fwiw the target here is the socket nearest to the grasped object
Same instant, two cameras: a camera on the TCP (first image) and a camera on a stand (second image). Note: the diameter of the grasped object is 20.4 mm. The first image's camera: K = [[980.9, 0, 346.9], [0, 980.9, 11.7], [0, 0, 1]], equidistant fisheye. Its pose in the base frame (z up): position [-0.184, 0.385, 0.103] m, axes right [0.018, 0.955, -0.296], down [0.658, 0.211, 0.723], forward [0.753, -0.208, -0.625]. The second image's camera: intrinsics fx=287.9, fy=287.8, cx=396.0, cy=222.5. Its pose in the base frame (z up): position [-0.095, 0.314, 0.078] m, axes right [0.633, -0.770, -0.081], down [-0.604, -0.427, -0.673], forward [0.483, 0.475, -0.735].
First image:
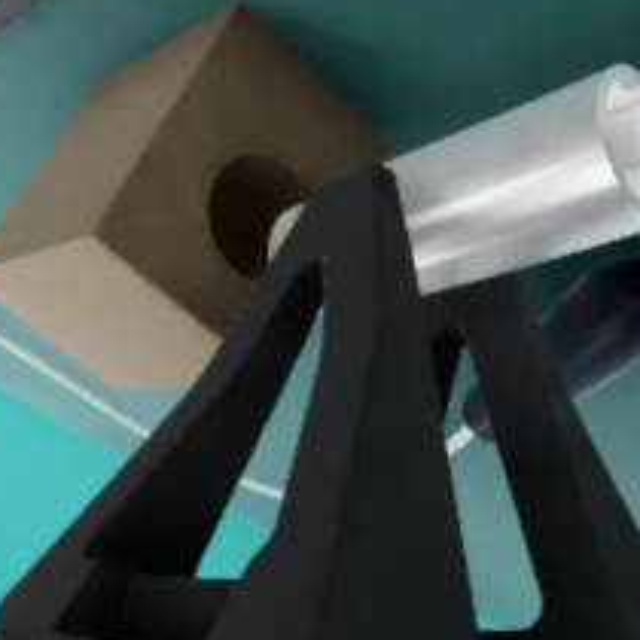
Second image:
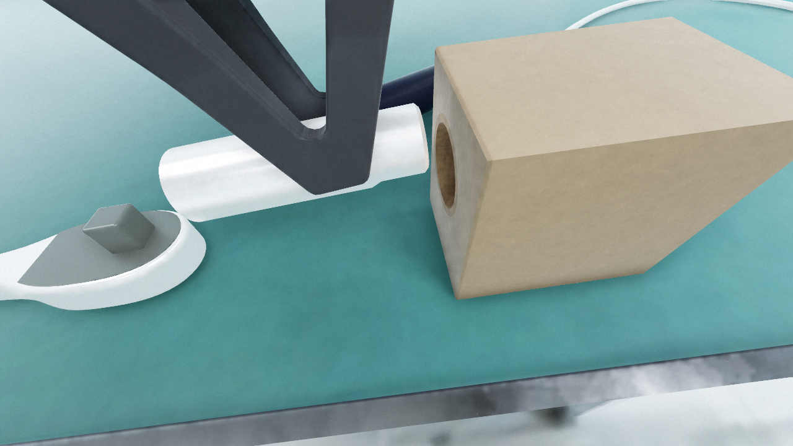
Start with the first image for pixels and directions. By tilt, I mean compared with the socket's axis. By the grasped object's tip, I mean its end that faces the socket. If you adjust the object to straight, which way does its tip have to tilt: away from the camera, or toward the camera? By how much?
Away from the camera, 2 degrees

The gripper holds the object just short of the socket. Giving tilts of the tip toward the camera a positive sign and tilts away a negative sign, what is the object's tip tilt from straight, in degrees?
+2°

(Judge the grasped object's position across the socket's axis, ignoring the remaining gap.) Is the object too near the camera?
No

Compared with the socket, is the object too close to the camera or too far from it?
Too far

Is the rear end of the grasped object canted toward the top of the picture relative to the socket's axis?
Yes

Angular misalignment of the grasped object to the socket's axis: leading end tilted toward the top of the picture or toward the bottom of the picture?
Down
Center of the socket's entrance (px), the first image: (263, 218)
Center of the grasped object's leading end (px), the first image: (308, 260)
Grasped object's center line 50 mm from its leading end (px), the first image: (555, 176)
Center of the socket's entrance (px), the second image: (444, 166)
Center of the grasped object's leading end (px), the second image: (422, 138)
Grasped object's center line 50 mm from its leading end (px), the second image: (241, 175)
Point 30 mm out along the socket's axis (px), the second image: (327, 182)
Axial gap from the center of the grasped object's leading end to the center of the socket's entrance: 4.1 mm
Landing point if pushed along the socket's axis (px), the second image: (437, 136)
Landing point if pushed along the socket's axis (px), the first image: (293, 263)
